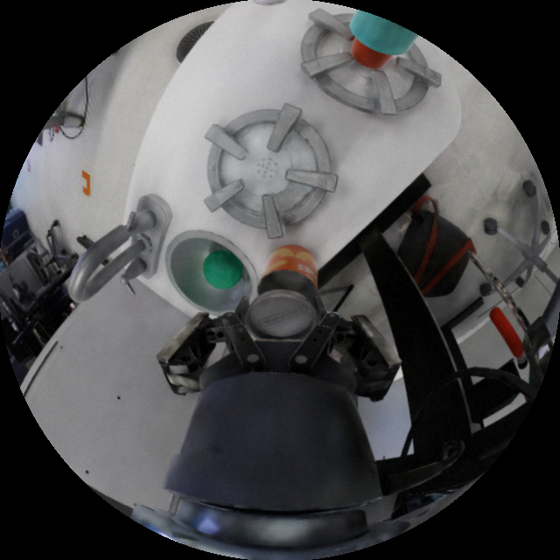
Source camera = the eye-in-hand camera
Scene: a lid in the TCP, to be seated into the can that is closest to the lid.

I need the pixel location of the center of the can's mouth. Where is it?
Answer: (286, 294)
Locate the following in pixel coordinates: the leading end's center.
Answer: (281, 315)
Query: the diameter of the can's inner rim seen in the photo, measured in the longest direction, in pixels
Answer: 58 px
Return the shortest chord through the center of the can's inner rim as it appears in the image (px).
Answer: 44 px
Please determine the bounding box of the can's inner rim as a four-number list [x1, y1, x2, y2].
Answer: [258, 270, 316, 315]
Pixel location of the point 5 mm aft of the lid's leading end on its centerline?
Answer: (281, 319)
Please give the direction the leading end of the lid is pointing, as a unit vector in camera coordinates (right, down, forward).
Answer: [0.01, -0.55, 0.84]
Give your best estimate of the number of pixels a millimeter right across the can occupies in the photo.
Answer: 0.9
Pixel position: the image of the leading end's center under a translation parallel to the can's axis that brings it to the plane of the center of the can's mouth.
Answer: (286, 292)
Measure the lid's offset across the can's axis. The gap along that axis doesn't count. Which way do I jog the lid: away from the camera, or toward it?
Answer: away
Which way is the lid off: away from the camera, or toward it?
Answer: toward
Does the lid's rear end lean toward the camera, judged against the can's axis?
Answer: yes
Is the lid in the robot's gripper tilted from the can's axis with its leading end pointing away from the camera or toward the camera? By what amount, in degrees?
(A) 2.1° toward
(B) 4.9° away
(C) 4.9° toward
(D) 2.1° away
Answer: B
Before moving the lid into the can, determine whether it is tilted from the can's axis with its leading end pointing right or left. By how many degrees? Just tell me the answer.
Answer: left, 8.4°
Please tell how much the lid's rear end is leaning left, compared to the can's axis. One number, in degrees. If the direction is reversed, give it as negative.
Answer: -8.4
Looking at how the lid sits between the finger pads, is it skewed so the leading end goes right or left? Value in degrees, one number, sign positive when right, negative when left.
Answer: -0.9
